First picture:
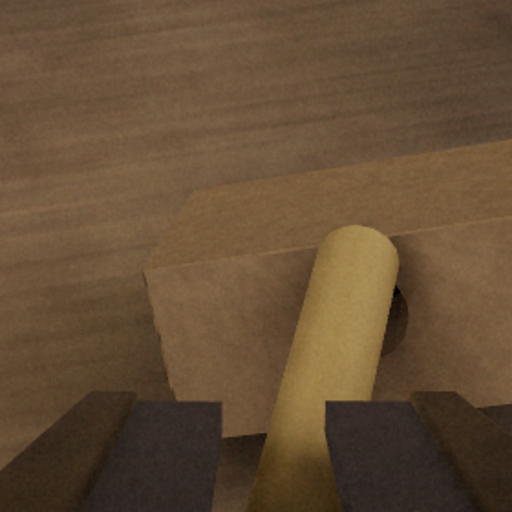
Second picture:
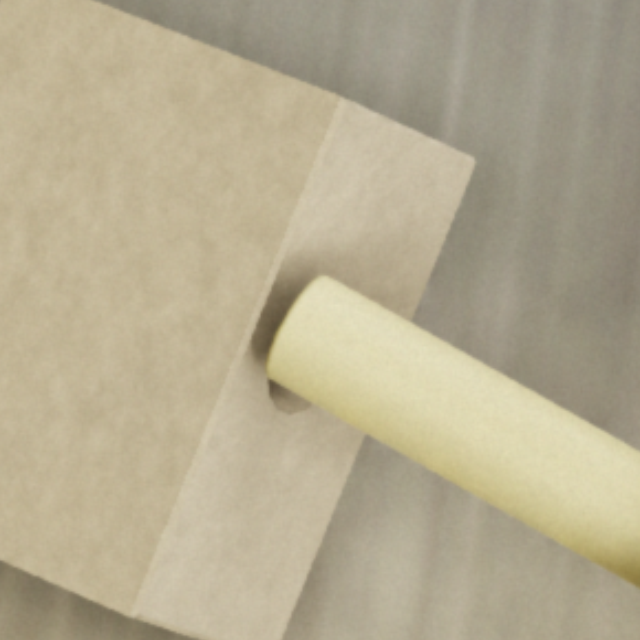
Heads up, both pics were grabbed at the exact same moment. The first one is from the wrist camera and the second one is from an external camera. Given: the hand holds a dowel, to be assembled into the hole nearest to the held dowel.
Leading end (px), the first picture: (358, 257)
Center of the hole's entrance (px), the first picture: (361, 317)
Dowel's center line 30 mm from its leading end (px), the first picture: (313, 443)
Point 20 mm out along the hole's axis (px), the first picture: (345, 386)
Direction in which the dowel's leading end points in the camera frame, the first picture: [0.19, -0.76, 0.63]
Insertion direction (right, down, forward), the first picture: [0.13, -0.51, 0.85]
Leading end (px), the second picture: (293, 324)
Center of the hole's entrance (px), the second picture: (310, 347)
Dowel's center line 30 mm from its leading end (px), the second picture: (620, 509)
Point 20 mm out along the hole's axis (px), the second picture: (513, 431)
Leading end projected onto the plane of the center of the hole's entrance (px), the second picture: (268, 313)
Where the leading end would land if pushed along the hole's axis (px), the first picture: (360, 249)
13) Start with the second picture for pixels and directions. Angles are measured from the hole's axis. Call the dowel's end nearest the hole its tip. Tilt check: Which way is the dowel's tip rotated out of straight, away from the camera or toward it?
The tip is rotated 18° toward the camera.
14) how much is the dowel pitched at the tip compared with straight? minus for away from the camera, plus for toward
+18°
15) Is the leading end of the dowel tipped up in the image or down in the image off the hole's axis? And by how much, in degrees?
Up, 7°
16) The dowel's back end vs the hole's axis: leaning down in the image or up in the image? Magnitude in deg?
Down, 7°
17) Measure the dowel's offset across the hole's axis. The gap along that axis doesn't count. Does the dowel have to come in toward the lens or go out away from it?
out
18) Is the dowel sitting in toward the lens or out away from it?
in
